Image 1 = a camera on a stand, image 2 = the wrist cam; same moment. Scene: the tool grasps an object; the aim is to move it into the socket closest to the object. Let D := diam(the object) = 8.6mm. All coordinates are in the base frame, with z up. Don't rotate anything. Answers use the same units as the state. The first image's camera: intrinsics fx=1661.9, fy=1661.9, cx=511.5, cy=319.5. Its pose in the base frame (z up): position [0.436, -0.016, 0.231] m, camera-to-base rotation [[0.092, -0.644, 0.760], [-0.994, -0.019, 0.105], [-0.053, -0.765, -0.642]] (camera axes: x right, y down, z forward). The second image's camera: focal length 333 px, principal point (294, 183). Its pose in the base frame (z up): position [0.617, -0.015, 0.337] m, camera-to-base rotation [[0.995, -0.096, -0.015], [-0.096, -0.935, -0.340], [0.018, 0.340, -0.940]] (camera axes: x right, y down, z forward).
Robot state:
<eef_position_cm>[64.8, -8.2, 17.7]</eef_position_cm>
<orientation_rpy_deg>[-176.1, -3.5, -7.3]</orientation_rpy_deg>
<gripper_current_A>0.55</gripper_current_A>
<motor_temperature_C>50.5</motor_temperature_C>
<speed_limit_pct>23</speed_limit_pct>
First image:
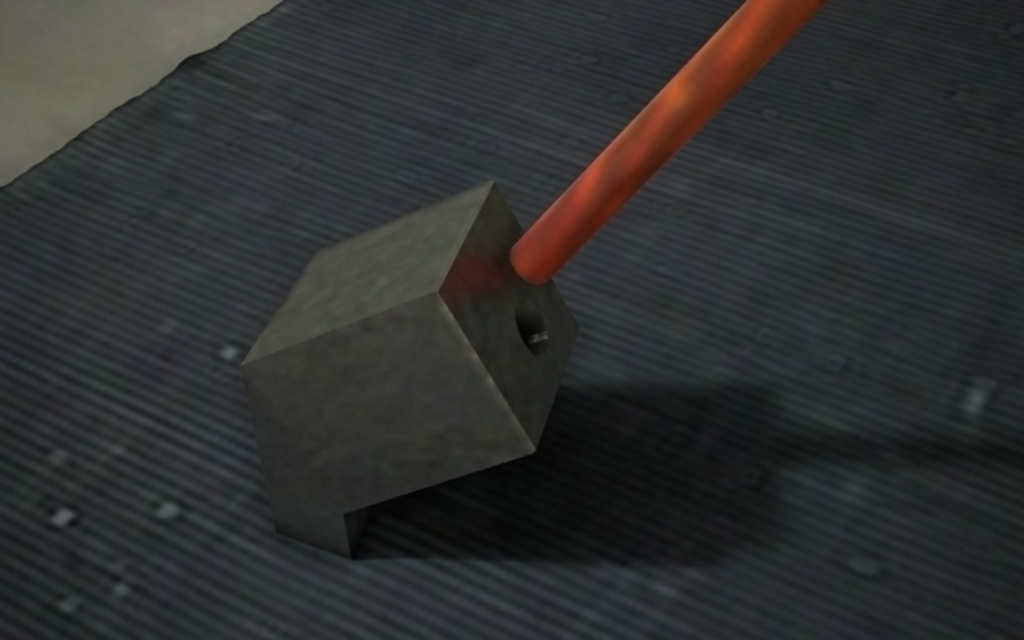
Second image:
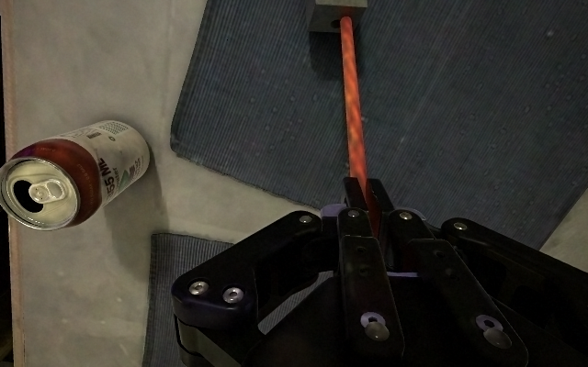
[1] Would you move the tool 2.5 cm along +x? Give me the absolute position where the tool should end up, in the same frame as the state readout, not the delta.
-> [67.3, -8.2, 17.7]
